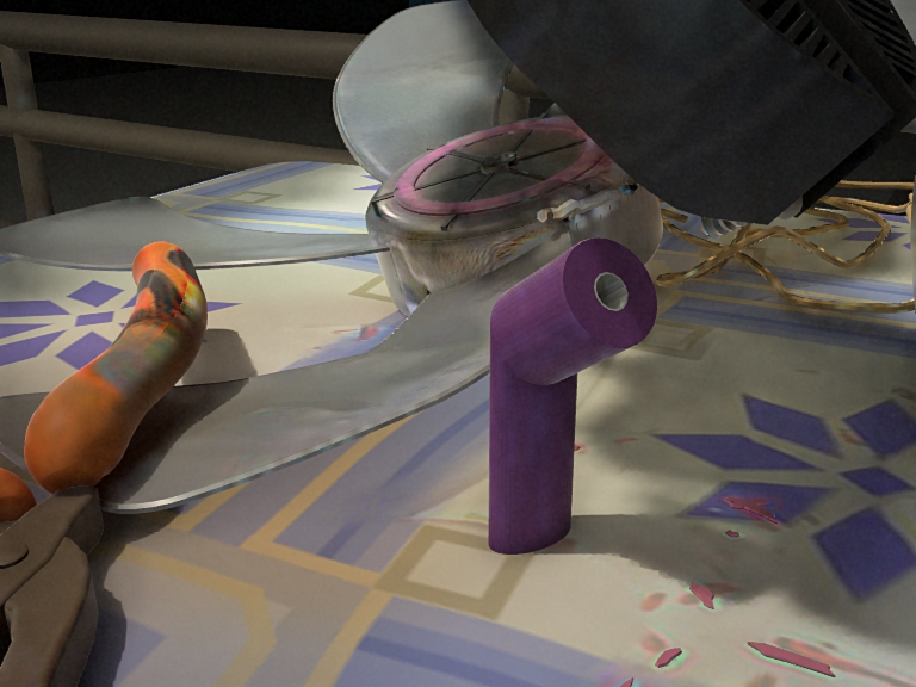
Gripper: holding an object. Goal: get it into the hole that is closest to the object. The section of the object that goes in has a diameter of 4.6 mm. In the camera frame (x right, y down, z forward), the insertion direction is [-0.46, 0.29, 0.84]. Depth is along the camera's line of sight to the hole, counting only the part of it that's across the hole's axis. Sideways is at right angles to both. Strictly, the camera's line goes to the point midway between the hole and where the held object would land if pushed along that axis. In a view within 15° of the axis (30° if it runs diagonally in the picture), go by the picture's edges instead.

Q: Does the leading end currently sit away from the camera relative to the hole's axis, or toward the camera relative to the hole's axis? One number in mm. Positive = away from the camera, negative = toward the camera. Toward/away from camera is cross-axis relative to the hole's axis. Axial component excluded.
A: 7.6
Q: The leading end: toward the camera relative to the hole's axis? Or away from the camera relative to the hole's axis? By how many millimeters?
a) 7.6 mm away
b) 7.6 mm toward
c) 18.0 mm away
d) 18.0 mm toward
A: a
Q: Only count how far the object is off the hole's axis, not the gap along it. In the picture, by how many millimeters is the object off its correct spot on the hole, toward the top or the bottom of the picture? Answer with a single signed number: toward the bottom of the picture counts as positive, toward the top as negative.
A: -1.3 mm
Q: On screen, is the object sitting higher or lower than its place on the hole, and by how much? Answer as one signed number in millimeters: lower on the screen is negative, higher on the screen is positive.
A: +1.3 mm
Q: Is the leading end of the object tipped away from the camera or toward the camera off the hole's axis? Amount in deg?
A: toward, 11 degrees
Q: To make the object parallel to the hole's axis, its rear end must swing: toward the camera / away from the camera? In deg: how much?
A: toward, 11 degrees
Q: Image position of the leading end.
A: (700, 230)
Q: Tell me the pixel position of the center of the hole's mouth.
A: (611, 291)
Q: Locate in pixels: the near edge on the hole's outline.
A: (599, 298)
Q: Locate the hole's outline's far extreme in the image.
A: (623, 284)
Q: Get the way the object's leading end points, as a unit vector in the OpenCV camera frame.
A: [-0.62, 0.31, 0.72]
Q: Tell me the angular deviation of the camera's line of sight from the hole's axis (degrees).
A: 43 degrees
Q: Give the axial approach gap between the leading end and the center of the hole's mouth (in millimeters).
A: 15.8 mm
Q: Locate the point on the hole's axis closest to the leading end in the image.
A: (674, 255)
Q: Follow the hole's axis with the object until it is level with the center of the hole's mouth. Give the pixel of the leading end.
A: (636, 267)
